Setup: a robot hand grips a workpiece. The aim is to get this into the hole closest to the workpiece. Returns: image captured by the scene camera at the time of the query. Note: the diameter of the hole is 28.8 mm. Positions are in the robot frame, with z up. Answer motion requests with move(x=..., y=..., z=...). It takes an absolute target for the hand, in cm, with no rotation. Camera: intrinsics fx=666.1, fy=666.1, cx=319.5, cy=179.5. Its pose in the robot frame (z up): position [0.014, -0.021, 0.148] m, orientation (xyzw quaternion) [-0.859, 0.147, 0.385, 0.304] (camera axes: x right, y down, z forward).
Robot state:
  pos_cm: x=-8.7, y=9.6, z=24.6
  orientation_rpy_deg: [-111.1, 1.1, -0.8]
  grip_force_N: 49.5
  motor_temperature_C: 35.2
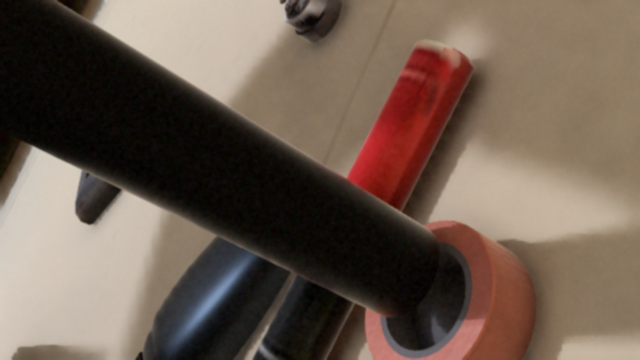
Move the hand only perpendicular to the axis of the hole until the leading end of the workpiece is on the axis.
move(x=-8.5, y=8.8, z=24.6)
